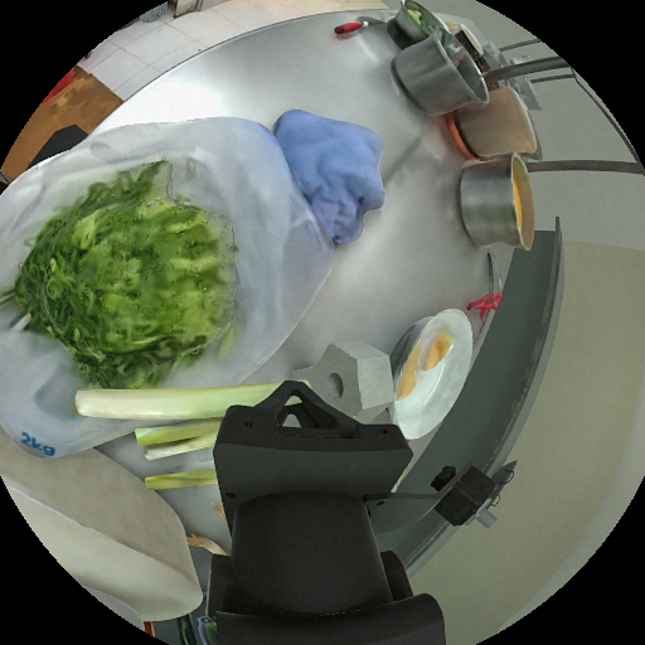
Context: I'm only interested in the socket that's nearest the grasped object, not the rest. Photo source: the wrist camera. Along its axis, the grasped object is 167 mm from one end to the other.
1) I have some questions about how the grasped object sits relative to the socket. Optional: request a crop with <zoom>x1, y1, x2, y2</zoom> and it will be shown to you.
<zoom>210, 290, 390, 470</zoom>
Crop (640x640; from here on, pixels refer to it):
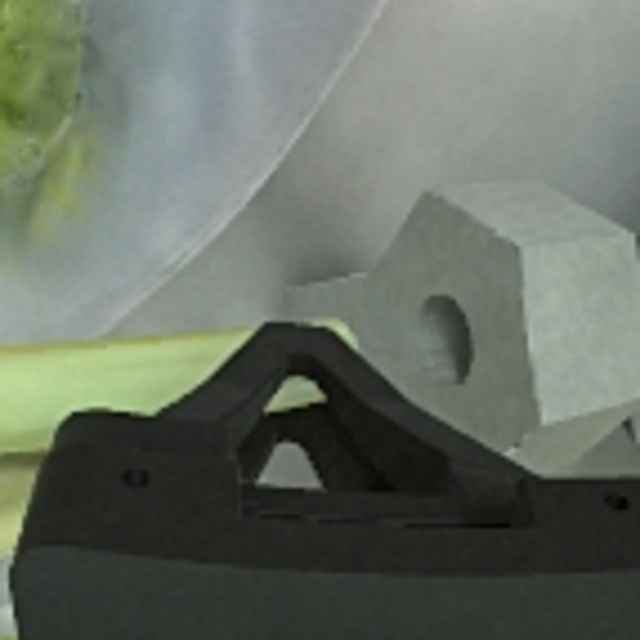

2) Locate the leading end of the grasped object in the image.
(348, 357)

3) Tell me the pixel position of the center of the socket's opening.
(443, 341)

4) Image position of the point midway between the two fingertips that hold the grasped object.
(294, 356)

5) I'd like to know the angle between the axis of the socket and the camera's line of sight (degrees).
57°

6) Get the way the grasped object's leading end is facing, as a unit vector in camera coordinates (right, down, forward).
[0.87, 0.00, 0.49]

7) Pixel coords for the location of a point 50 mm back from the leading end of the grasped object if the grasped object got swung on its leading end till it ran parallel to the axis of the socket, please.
(113, 383)

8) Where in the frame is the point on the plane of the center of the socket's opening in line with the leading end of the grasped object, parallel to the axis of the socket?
(438, 344)

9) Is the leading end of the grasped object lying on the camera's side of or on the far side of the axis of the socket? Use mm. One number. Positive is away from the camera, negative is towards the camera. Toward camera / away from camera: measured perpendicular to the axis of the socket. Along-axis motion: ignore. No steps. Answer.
+2
